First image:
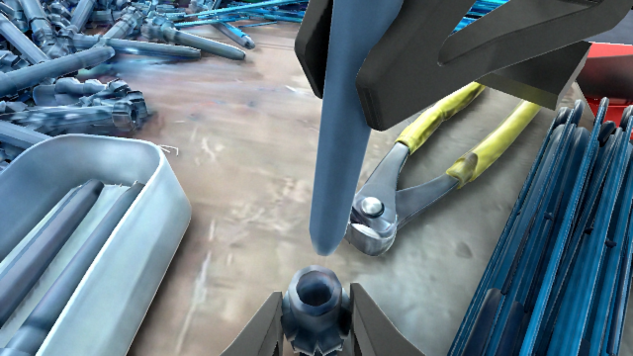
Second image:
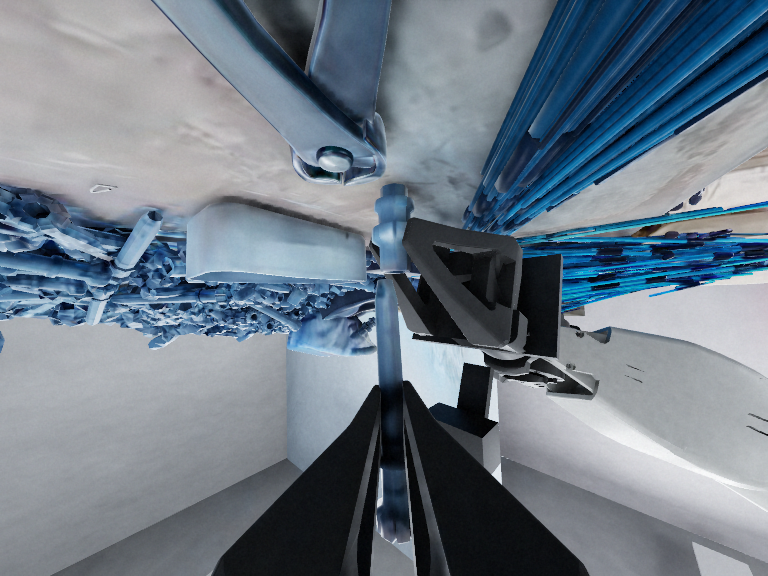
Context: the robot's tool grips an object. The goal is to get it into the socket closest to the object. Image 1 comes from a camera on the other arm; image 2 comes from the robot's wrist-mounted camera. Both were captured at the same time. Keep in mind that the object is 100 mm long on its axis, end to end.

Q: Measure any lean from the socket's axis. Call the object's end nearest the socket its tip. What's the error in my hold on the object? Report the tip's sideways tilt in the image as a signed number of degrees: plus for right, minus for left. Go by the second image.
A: -2°
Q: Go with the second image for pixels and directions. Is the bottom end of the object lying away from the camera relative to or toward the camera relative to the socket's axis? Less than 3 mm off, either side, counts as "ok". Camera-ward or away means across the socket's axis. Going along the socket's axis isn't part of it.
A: Toward
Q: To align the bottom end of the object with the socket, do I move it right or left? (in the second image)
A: Right
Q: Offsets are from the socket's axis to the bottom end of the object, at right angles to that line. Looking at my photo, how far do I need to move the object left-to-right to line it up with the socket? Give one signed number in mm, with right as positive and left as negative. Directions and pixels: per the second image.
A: +5.3 mm
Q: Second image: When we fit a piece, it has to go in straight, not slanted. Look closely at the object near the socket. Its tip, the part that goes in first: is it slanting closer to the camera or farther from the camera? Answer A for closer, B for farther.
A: B
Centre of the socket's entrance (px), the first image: (315, 287)
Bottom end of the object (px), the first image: (324, 246)
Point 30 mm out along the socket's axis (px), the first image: (312, 224)
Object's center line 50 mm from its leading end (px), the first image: (351, 90)
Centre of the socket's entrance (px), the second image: (395, 272)
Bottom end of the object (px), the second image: (384, 280)
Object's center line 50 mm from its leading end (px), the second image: (391, 394)
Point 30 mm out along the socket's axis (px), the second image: (397, 332)
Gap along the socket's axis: 4.7 mm
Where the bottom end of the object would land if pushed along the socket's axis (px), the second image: (384, 270)
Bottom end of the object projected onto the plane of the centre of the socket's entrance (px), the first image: (324, 255)
